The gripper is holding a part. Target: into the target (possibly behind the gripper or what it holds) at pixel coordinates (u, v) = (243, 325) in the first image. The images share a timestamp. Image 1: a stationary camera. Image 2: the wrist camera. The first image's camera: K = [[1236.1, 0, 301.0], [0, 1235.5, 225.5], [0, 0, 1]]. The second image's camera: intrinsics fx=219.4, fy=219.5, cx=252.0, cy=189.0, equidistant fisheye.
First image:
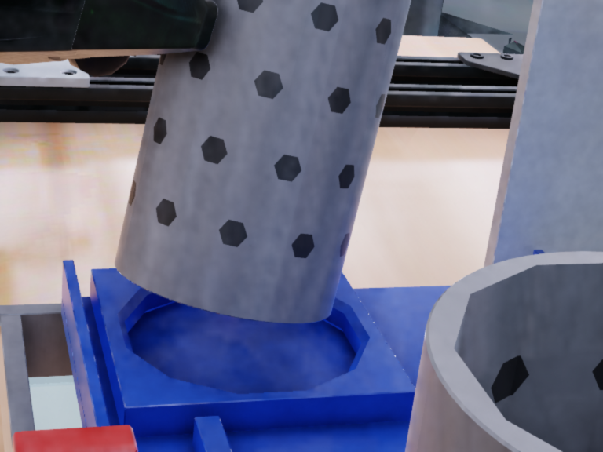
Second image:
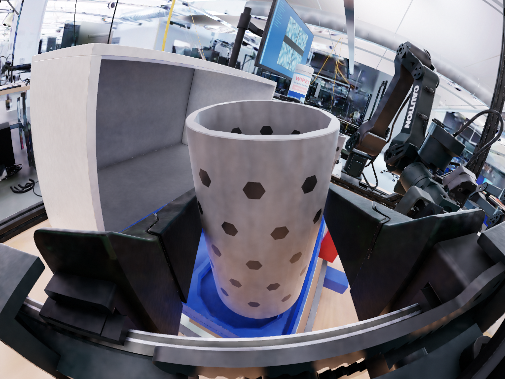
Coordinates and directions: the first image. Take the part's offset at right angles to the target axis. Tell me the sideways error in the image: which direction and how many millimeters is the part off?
Left, 6 mm
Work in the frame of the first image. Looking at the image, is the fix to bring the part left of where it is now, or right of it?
The fix is to bring it right.
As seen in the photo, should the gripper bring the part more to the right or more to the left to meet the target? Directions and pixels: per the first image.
It should bring it more to the right.
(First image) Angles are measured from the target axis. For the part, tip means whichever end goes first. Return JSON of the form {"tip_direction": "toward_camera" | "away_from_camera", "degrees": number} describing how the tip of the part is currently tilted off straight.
{"tip_direction": "toward_camera", "degrees": 14}
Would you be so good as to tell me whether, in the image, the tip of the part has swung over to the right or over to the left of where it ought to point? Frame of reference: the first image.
It has swung 8° over to the left.
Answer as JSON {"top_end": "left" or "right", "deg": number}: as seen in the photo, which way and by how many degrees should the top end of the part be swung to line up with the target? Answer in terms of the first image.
{"top_end": "left", "deg": 8}
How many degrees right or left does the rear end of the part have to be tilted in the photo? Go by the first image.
8° left.
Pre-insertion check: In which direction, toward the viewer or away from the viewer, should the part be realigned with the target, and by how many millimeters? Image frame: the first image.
Away from the viewer, 4 mm
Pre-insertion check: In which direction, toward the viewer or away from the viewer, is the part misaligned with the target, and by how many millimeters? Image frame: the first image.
Toward the viewer, 4 mm
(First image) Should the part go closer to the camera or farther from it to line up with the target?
Farther
